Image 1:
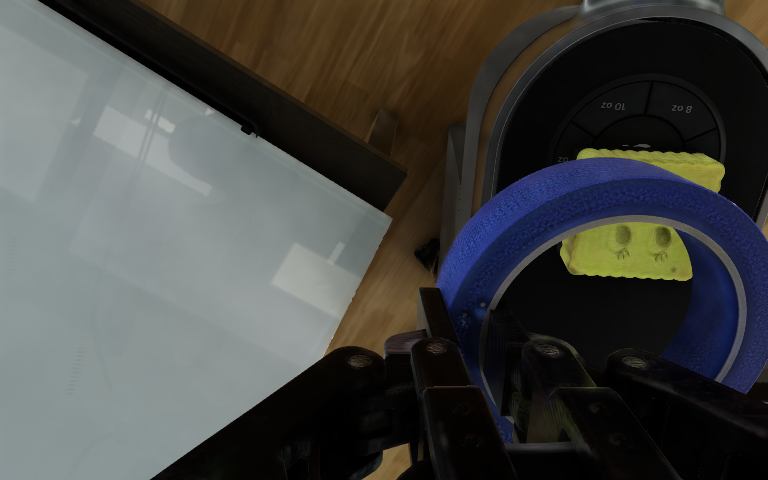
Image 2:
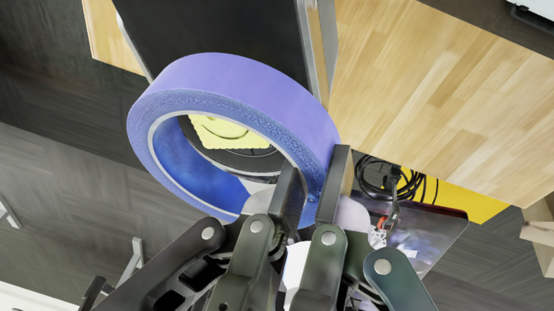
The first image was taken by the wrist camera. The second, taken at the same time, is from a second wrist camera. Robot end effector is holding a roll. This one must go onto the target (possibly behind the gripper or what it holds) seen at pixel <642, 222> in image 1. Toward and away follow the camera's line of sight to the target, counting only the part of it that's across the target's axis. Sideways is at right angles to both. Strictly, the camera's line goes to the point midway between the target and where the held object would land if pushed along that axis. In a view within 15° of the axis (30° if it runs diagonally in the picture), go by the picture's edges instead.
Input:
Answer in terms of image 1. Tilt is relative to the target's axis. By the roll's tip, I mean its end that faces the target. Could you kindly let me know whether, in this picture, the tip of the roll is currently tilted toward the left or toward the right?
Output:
The tip is tilted toward the left.
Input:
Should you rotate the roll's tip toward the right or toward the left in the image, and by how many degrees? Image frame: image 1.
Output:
Toward the right, 6°
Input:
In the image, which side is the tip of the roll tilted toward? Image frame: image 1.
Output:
Left
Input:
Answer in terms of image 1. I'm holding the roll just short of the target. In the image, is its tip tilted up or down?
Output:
Down
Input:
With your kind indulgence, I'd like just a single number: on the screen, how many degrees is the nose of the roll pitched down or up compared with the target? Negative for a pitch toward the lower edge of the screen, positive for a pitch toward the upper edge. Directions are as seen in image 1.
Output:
-3°
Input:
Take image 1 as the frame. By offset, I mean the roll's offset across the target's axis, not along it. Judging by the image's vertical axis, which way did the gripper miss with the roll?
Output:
Down
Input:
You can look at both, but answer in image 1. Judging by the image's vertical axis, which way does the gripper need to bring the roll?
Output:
Up
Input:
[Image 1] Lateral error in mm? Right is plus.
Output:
-30.5 mm
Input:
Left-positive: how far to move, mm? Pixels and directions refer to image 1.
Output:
-30.5 mm
